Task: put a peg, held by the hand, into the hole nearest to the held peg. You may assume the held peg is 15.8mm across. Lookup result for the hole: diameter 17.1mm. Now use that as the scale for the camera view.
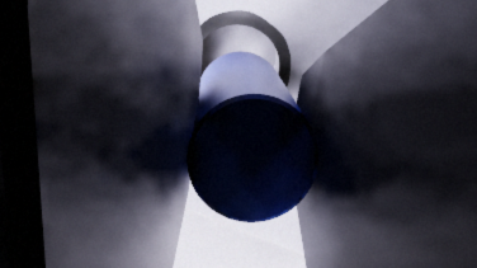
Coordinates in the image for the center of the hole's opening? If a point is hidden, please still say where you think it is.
(236, 66)
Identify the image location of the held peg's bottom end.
(240, 92)
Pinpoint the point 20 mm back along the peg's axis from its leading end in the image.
(244, 113)
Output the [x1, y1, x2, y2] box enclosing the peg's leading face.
[198, 51, 281, 133]
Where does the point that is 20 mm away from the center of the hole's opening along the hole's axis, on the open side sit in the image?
(242, 100)
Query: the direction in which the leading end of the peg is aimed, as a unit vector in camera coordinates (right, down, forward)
[-0.12, -0.15, 0.98]
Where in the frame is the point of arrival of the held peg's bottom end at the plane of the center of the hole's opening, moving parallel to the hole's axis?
(238, 80)
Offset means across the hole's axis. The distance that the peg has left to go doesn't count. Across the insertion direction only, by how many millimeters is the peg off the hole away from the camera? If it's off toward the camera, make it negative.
+2.8 mm
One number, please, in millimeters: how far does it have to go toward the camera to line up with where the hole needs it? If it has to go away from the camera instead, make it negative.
+2.8 mm
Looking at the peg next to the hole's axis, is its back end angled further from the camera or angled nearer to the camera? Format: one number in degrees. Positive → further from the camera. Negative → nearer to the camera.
-10
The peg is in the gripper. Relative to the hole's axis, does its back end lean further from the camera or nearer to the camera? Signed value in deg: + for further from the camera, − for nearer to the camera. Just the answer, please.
-10
